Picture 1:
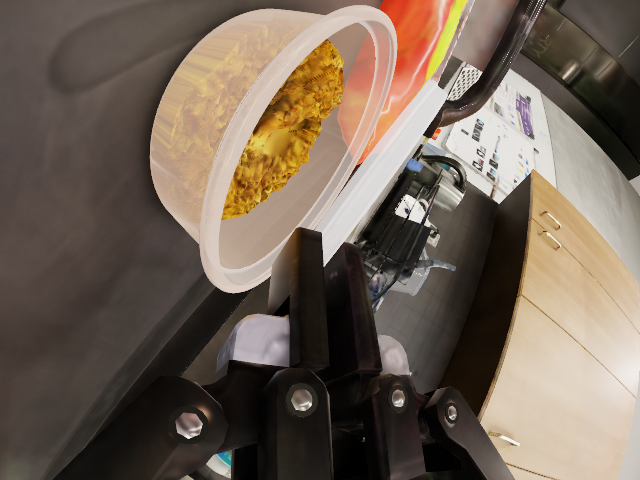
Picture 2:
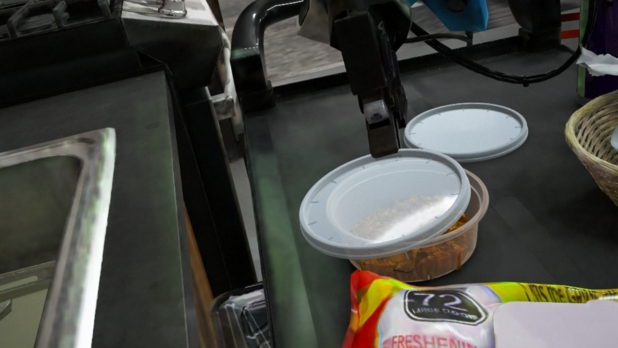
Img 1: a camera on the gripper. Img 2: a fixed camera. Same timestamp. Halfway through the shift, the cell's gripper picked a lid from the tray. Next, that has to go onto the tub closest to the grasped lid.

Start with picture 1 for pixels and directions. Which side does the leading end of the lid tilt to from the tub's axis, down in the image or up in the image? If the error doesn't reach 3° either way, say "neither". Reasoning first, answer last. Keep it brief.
Leading end at (357, 188)
10 mm back along its center line: (374, 200)
If it were straight, that would be at (375, 199)
The difference has a component of 1.9 px down in the image
At about 2.14 px/mm, that's 1.9 / 2.14 = 0.9 mm
Its tail end leans asin(0.9 / 10) = 5° that way, so its leading end points up in the image
So: up
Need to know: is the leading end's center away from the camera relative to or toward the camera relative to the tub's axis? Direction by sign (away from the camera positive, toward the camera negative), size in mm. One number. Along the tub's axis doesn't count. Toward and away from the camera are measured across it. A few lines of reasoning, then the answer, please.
Picture 1: leading end at (357, 188), tub at (325, 164)
Picture 2: leading end at (382, 202), tub at (404, 196)
Let g be the gap along the axis, d the offset away from picture 1's camera, and s the offset downward in picture 1
s ≈ 1.7 mm
In picture 1 it looks 18.1 mm out along the axis: 0.96 g + 0.28 d = 18.1
In picture 2 it looks -2.4 mm out along the axis: 0.86 g - 0.44 d + 0.26 s = -2.4
Solving: g = 10.8 mm, d = 27.6 mm
So: 27.6
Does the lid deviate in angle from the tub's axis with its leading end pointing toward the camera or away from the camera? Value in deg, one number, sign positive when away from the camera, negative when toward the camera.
-6
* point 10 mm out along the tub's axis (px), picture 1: (348, 177)
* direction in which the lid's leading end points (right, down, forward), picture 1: [-0.80, -0.60, 0.04]
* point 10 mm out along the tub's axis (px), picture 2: (403, 185)
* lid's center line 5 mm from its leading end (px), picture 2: (381, 196)
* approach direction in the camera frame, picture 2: [0.17, 0.87, 0.46]
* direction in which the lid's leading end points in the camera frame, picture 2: [0.29, 0.83, 0.47]
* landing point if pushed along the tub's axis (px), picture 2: (384, 215)
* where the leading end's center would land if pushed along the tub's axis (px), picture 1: (337, 176)
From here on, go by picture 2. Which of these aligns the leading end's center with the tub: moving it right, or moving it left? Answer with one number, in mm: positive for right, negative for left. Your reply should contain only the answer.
15.7
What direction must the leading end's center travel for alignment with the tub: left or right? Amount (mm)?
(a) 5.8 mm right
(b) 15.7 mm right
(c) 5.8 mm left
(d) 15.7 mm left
b
